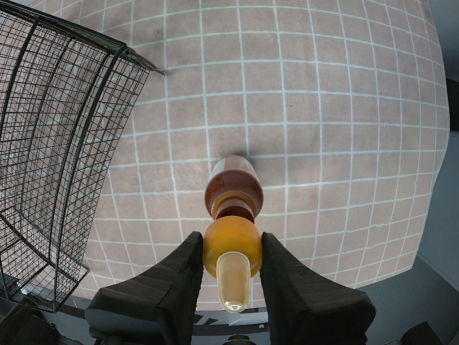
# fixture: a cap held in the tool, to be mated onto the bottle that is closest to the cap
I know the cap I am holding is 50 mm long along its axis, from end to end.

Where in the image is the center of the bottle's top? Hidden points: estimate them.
(234, 224)
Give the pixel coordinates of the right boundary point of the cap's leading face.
(260, 240)
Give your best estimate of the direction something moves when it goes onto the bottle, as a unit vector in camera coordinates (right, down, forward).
[0.01, -0.22, 0.98]
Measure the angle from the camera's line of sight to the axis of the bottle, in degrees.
26 degrees
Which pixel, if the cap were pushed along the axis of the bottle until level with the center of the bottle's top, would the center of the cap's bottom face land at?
(232, 227)
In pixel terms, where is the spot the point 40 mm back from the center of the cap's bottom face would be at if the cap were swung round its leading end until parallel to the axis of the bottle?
(232, 290)
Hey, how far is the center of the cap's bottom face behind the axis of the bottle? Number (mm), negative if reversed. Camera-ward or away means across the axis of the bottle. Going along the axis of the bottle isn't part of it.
2.7
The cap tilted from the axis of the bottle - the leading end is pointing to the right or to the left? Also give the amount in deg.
0 degrees
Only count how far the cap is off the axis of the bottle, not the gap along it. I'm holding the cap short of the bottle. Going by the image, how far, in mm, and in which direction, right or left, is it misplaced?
1.8 mm, left
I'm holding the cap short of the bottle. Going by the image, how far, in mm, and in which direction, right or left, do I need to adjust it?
1.8 mm, right
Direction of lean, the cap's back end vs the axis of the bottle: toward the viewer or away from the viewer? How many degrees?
toward, 1 degree
